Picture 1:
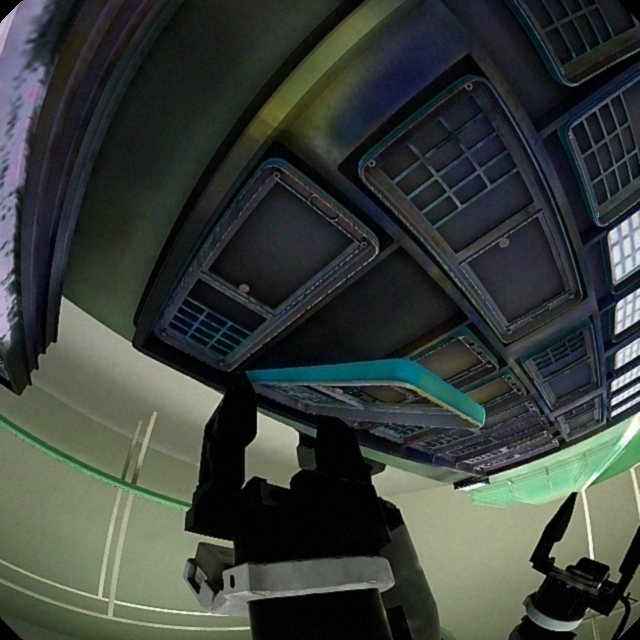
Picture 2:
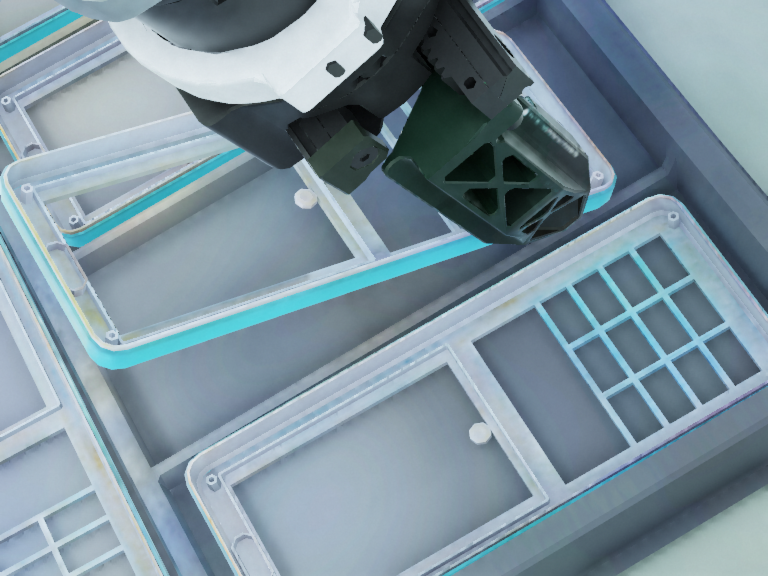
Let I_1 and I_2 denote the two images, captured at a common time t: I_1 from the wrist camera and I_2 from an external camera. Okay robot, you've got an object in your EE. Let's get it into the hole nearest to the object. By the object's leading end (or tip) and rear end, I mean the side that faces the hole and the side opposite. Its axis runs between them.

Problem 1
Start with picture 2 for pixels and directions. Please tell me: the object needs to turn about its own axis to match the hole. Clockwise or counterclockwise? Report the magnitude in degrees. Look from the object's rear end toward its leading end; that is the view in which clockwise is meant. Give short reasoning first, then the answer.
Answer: Across its leading end, its midline runs from (44, 282) to (553, 123)
Matched to the hole, that would run from (44, 282) to (553, 123)
So it's rolled about 0°
=> 0°
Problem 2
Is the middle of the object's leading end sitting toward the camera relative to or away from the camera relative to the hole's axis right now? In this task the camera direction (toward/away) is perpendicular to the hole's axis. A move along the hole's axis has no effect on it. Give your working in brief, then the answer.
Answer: Picture 2: leading end at (314, 197), hole at (351, 219)
Picture 1: leading end at (334, 389), hole at (336, 354)
Let g be the gap along the axis, d the offset away from picture 2's camera, and s the offset to the right in picture 2
s ≈ -6.2 mm
In picture 2 it looks 7.1 mm out along the axis: 0.53 g + 0.85 d + 0.01 s = 7.1
In picture 1 it looks 16.2 mm out along the axis: 0.81 g + 0.47 d + 0.35 s = 16.2
Solving: g = 27.9 mm, d = -9.0 mm
=> Toward
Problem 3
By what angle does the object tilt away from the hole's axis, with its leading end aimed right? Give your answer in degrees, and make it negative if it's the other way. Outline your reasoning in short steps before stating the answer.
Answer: Leading end at (314, 197)
10 mm back along its center line: (321, 167)
If it were straight, that would be at (306, 174)
The difference has a component of 16.9 px right
At about 4.59 px/mm, that's 16.9 / 4.59 = 3.7 mm
Its rear end leans asin(3.7 / 10) = 22° that way, so its leading end points left
=> -22
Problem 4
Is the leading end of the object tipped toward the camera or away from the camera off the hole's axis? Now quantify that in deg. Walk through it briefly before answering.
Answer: Leading end at (314, 197)
10 mm back along its center line: (321, 167)
If it were straight, that would be at (306, 174)
The difference has a component of 3.0 px away from the camera
At about 3.82 px/mm, that's 3.0 / 3.82 = 0.8 mm
Its rear end leans asin(0.8 / 10) = 5° that way, so its leading end points toward the camera
=> 5° toward
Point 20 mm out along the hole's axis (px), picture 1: (335, 386)
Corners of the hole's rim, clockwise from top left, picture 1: (232, 378), (400, 245), (474, 319), (303, 408)
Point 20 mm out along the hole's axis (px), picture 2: (335, 174)
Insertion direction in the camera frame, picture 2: [0.16, 0.47, 0.87]
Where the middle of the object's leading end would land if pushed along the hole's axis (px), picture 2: (337, 258)
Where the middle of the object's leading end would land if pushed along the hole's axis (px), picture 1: (336, 342)
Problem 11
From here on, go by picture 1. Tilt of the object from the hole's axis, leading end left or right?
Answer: Right
